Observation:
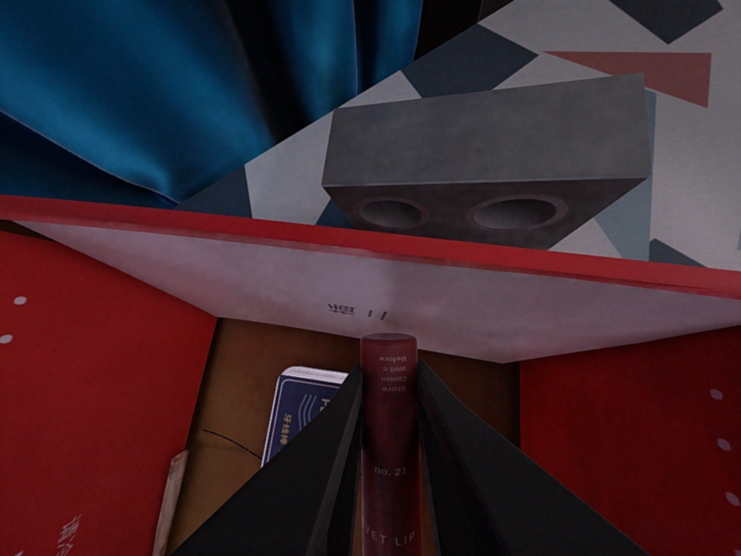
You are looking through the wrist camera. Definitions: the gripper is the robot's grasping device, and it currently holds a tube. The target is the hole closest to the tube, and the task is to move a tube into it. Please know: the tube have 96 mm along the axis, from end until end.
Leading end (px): [388, 336]
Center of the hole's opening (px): [390, 215]
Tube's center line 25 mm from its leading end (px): [389, 400]
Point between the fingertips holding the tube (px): [388, 373]
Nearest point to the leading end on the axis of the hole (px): [377, 334]
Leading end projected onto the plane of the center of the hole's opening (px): [400, 216]

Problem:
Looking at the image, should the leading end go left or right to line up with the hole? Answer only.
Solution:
Left

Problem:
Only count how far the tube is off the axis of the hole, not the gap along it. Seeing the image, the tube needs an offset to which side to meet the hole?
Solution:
The left

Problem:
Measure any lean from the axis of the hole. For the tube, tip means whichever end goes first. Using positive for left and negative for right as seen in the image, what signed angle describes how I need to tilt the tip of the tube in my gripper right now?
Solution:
-7°

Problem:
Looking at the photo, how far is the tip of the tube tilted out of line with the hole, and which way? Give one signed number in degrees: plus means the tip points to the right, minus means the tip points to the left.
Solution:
-7°

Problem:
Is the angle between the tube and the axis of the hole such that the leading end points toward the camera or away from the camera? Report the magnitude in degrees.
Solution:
6° toward

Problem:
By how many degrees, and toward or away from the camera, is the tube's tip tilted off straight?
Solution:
6 degrees, toward the camera.
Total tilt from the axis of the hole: 10°
